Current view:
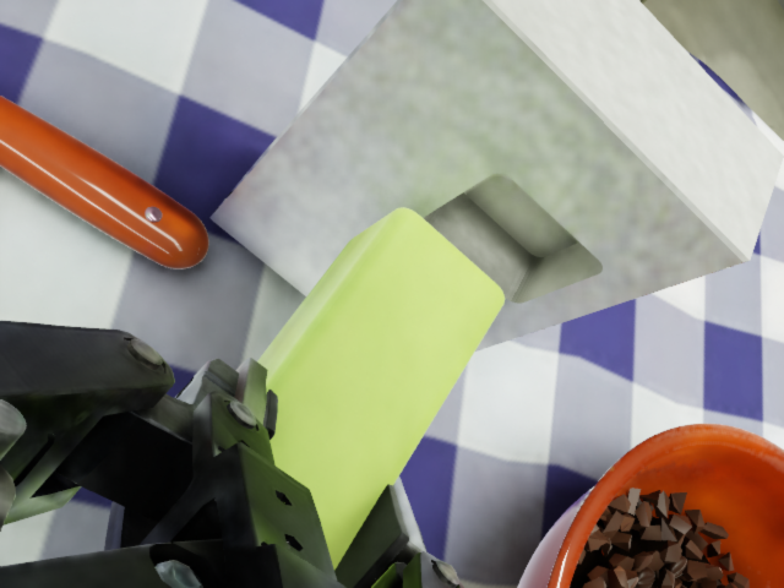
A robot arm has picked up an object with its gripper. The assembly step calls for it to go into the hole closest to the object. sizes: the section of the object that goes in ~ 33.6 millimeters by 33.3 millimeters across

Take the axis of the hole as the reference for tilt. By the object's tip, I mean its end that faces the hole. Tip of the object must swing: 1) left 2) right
1

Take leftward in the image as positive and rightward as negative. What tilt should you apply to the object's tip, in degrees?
3°

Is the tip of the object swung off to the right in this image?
Yes.

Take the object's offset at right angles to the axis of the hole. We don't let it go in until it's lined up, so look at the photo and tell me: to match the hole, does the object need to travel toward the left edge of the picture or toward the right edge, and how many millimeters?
Toward the right edge, 14.4 mm

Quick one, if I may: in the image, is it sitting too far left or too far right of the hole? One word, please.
left

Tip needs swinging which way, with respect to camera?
Away from the camera.

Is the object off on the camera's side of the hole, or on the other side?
the other side

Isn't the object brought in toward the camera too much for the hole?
No

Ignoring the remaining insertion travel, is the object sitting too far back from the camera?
Yes.

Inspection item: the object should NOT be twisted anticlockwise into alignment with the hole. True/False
True

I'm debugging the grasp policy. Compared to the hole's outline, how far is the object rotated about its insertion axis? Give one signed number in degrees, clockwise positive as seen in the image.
-2°
